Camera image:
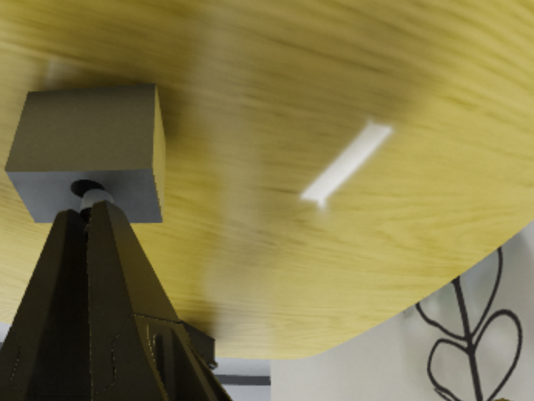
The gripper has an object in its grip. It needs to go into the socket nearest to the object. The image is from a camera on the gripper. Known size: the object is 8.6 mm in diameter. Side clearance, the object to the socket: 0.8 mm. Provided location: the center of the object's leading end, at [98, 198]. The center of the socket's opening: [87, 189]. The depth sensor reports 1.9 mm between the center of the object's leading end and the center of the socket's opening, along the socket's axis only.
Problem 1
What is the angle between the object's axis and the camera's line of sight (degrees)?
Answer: 50
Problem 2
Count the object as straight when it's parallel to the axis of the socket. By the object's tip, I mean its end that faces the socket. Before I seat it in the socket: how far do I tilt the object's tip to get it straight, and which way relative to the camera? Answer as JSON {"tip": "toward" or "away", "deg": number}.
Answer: {"tip": "toward", "deg": 8}
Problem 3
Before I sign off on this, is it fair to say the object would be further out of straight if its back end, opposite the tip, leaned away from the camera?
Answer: No
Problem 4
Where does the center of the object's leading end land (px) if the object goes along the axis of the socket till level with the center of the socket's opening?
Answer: [99, 192]
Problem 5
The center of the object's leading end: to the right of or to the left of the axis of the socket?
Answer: right
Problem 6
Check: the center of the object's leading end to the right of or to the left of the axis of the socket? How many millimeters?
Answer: 3.4 mm right
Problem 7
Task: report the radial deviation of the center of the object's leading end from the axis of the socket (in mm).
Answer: 3.5
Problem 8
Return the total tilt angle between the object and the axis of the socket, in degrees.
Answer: 8
